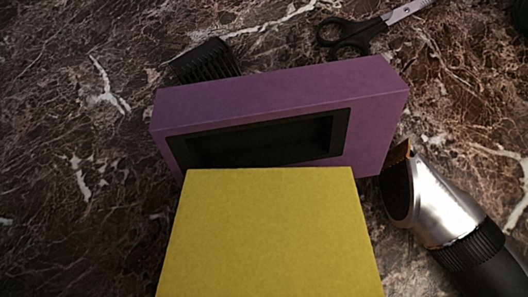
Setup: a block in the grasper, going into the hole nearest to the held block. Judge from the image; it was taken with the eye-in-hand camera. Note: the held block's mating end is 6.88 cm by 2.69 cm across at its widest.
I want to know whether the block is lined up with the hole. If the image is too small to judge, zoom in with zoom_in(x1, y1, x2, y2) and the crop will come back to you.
zoom_in(110, 37, 370, 297)
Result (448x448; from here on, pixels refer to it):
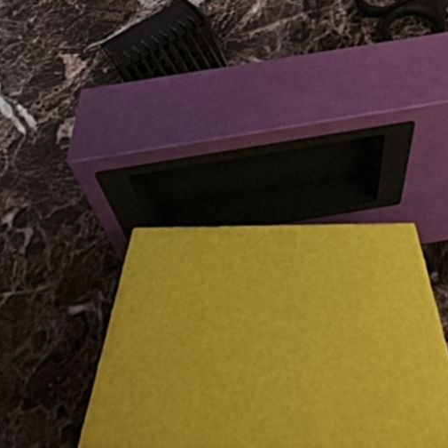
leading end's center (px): (273, 255)
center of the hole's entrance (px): (262, 189)
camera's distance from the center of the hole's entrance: 13.7 cm
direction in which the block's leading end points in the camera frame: [0.01, -0.73, 0.68]
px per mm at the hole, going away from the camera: 2.4
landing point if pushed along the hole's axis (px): (263, 197)
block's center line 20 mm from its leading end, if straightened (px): (286, 324)

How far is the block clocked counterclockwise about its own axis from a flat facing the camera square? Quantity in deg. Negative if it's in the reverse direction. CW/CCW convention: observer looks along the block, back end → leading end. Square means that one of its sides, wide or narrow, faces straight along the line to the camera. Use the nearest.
1

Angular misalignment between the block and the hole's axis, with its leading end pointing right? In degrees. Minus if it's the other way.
8

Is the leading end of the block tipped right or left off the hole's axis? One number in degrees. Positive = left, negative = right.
-8

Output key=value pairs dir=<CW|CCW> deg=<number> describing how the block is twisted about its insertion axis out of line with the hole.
dir=CW deg=3

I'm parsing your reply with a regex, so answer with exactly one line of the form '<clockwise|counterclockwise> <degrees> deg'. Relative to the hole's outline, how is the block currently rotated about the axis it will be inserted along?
clockwise 3 deg

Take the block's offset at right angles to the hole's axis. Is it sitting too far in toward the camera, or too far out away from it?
Too far out away from it

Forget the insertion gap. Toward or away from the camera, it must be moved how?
Toward the camera
